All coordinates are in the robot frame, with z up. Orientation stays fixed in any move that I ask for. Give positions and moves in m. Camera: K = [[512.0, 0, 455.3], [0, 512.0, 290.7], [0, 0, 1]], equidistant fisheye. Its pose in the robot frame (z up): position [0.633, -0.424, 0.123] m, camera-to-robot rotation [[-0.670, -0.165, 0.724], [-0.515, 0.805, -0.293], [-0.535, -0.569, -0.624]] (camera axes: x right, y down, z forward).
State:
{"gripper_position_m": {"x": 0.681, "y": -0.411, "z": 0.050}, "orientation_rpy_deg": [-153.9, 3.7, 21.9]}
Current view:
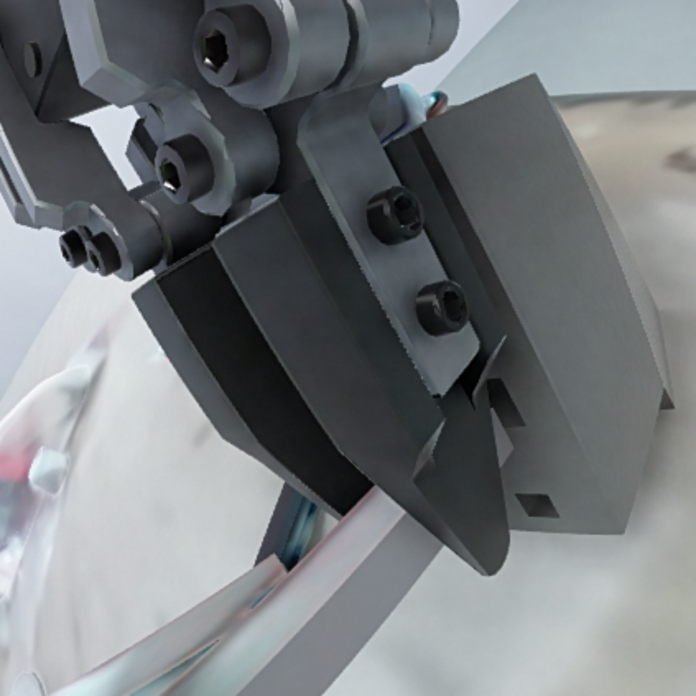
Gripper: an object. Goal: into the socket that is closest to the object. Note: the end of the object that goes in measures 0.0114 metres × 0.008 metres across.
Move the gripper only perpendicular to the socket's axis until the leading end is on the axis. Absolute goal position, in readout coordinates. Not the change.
{"x": 0.680, "y": -0.413, "z": 0.054}
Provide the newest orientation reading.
[-153.9, 3.7, 21.9]
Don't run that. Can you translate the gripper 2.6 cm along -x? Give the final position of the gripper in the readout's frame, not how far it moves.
{"x": 0.655, "y": -0.411, "z": 0.050}
